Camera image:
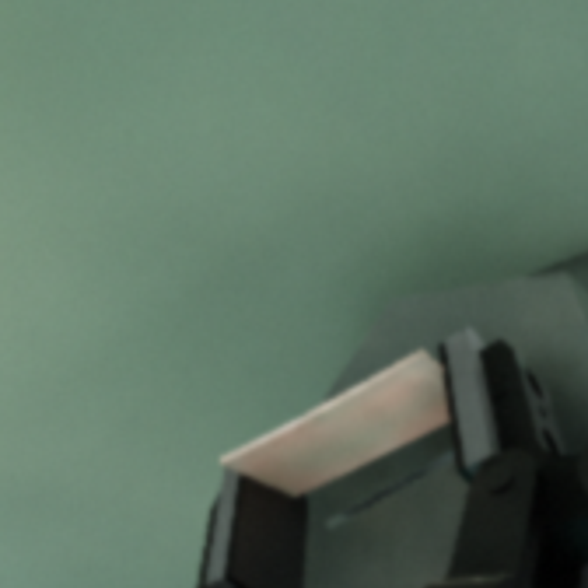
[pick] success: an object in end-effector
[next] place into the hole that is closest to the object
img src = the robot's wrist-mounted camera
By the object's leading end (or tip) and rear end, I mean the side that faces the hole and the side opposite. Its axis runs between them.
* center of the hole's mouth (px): [426, 470]
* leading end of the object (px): [384, 453]
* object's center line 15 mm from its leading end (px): [343, 431]
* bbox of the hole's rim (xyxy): [340, 408, 524, 521]
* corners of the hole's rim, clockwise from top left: [340, 513], [521, 408], [524, 417], [341, 521]
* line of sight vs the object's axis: 39°
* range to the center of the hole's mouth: 17.7 cm
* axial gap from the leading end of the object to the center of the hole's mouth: 10 mm
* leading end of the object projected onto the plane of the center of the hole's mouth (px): [413, 467]
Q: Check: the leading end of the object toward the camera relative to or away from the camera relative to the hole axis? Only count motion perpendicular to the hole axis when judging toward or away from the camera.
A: away
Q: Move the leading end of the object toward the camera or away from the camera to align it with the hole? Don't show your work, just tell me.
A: toward
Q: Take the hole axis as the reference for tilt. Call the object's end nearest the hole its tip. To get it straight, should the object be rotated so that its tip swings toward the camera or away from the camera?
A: Toward the camera
